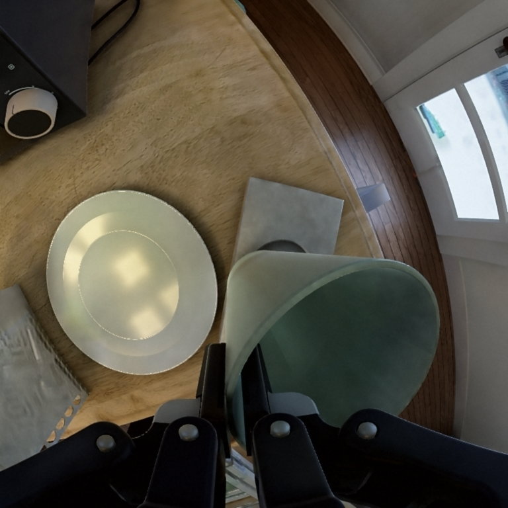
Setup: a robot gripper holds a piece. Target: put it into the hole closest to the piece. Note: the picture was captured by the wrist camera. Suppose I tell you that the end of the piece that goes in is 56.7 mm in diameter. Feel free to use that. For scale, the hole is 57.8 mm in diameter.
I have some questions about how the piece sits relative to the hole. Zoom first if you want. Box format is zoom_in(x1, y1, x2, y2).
zoom_in(160, 190, 390, 420)
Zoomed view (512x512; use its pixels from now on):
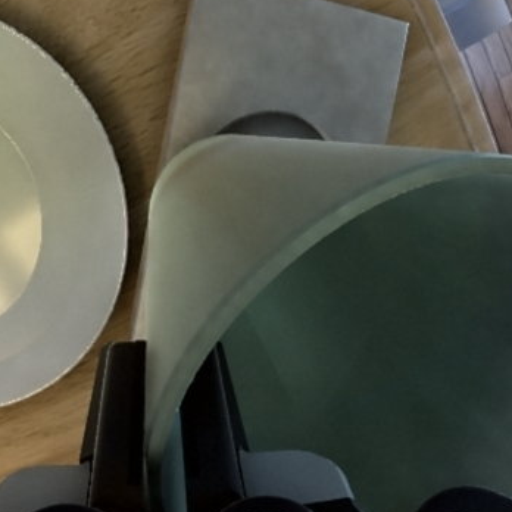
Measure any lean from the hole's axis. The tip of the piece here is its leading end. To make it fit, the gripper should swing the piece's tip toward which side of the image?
Right
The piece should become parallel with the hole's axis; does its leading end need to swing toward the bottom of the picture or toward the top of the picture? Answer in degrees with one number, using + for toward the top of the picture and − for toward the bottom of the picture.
-2.0
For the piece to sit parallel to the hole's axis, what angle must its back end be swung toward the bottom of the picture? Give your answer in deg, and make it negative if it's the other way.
-2.0
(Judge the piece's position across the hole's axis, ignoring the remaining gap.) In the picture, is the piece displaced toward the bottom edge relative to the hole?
Yes
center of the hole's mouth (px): (270, 191)
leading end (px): (226, 211)
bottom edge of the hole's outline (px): (268, 266)
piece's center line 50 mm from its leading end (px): (273, 262)
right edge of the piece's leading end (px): (299, 206)
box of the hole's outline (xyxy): [190, 110, 346, 266]
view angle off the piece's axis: 21.9°
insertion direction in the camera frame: [-0.12, -0.13, 0.98]
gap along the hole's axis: 0.0044 m
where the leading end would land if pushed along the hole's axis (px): (224, 208)
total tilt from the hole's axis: 6.2°
